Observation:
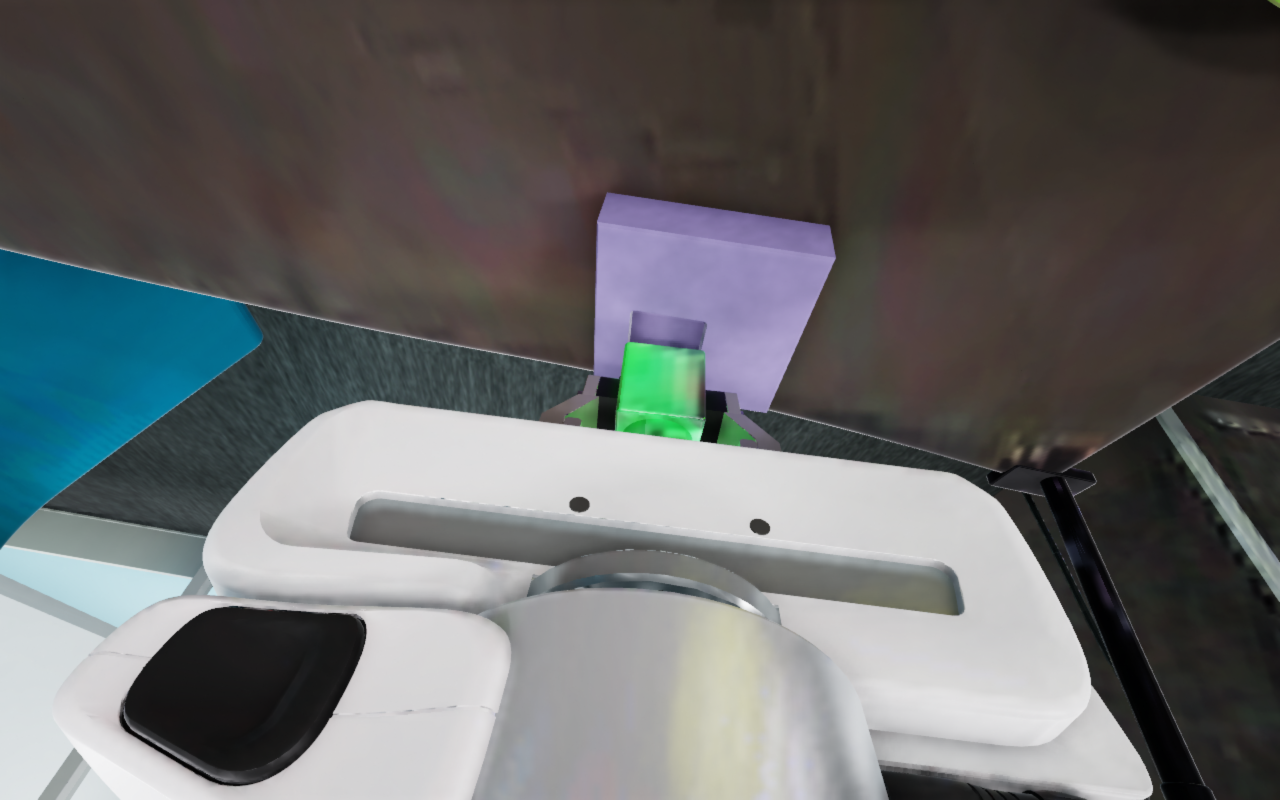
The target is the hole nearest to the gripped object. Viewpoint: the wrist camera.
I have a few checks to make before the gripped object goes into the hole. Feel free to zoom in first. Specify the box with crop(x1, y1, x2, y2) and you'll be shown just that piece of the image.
crop(570, 230, 770, 430)
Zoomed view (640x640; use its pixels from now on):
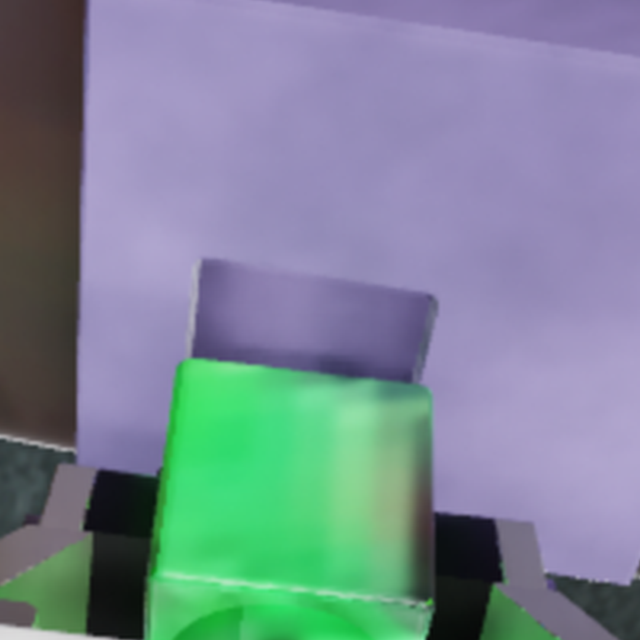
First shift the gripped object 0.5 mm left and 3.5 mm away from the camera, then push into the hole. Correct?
Not yet. Tilt the gripped object's rear end 3 deg left, pivoting on its leading end. Then make that move, and slide it straight in.
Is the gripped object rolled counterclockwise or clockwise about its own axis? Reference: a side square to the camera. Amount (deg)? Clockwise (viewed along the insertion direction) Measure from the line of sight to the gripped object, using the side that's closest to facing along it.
Clockwise, 3 deg
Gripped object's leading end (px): (293, 452)
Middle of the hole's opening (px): (302, 365)
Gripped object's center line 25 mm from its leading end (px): (283, 606)
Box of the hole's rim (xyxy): [177, 255, 442, 464]
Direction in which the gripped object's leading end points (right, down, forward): [0.08, -0.78, 0.62]
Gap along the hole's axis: 20.1 mm
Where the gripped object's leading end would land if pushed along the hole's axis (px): (308, 347)
